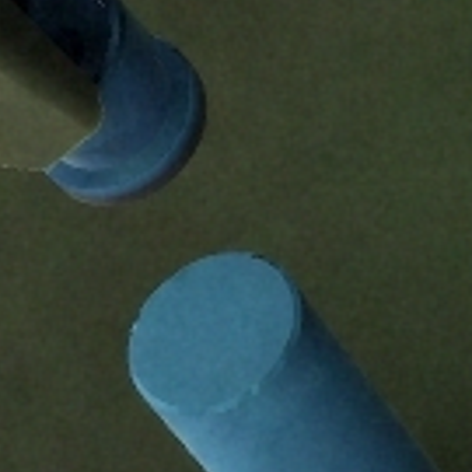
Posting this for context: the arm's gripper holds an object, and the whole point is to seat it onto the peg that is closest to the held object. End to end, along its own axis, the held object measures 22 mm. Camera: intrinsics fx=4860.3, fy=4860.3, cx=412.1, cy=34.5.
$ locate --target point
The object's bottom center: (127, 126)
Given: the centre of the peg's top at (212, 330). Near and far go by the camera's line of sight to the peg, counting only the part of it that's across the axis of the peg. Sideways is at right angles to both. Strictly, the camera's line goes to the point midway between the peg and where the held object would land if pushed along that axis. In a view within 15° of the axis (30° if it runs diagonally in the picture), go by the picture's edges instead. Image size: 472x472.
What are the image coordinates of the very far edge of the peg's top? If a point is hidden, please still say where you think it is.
(167, 273)

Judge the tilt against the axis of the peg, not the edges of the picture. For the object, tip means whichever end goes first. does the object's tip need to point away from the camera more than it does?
no

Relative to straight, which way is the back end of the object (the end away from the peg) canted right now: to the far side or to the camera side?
Camera side

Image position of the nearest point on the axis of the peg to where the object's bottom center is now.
(70, 156)

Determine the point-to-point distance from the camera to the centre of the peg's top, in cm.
41.1 cm

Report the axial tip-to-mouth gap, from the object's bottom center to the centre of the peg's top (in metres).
0.0281

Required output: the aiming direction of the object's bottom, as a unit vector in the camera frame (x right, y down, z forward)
[0.37, 0.43, 0.82]

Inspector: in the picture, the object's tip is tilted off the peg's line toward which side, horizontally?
Right

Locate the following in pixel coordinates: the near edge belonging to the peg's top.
(258, 388)

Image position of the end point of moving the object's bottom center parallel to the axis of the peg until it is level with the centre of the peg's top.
(266, 302)
